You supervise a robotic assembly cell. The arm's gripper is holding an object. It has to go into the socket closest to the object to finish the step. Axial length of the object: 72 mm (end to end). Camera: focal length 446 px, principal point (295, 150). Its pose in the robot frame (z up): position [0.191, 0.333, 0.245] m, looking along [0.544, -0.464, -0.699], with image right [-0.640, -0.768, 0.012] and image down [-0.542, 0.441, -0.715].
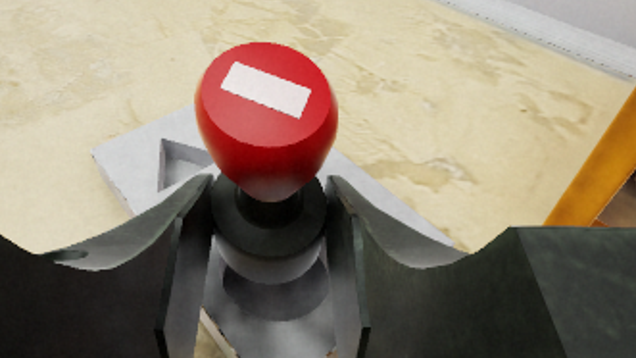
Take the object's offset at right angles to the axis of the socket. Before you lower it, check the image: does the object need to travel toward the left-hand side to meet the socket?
No
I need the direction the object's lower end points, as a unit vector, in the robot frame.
[0.16, -0.12, -0.98]
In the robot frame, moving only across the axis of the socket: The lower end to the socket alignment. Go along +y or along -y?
+y
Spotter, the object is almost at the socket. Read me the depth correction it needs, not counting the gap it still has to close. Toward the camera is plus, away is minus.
+9.8 mm
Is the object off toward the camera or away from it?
away
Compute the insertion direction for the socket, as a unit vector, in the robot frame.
[0.00, 0.00, -1.00]
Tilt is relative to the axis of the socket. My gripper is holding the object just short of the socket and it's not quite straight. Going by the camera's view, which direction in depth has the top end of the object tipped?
Toward the camera
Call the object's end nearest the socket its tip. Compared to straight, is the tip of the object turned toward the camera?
No
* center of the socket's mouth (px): (275, 265)
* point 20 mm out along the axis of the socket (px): (274, 231)
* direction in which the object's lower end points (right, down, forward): [-0.02, 0.57, 0.82]
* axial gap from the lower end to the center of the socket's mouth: 6.8 mm
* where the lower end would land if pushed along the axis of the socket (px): (268, 241)
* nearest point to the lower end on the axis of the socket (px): (275, 254)
